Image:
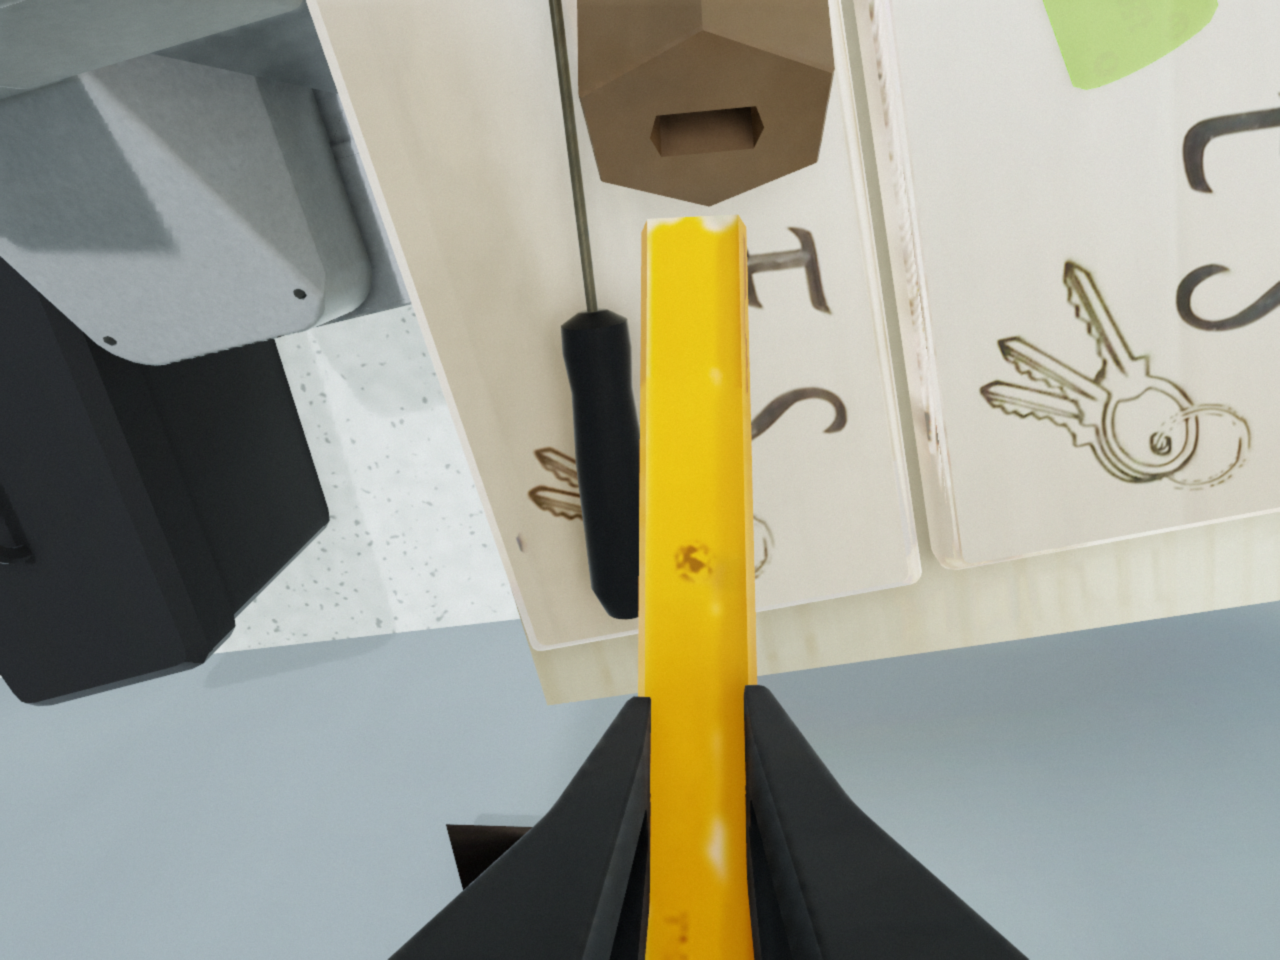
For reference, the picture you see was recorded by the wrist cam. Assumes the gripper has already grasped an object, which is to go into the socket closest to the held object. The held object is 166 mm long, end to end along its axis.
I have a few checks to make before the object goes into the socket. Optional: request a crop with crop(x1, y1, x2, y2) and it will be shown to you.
crop(340, 0, 1070, 730)
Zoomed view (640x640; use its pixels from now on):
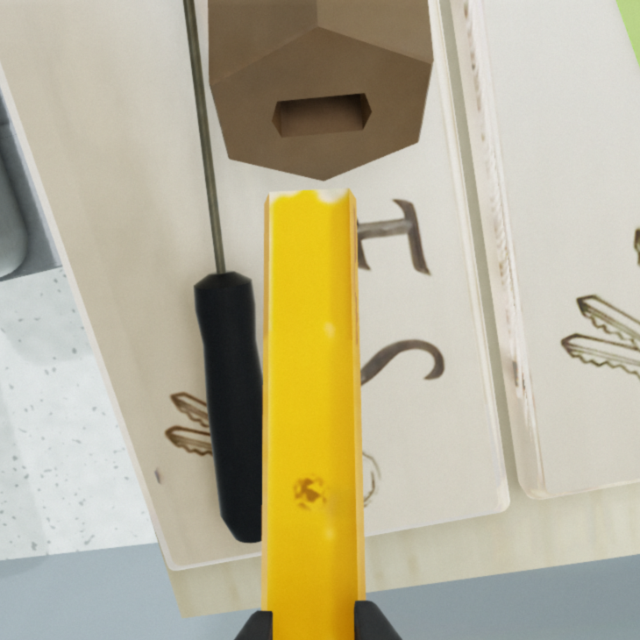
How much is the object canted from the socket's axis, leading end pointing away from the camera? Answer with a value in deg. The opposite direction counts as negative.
-0.7
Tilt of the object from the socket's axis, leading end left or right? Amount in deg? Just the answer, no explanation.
Right, 2.1°
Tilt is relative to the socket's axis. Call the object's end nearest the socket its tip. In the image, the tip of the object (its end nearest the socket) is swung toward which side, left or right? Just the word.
right
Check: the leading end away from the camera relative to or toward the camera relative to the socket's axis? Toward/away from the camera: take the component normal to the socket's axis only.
Toward
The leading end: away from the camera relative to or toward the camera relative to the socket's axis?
Toward
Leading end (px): (309, 201)
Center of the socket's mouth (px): (321, 116)
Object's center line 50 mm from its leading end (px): (312, 470)
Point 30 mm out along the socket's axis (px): (328, 248)
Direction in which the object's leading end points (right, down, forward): [0.01, -0.98, 0.21]
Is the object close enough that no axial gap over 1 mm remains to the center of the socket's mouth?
No
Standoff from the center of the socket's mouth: 25.6 mm
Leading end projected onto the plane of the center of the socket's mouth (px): (304, 81)
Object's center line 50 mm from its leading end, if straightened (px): (323, 469)
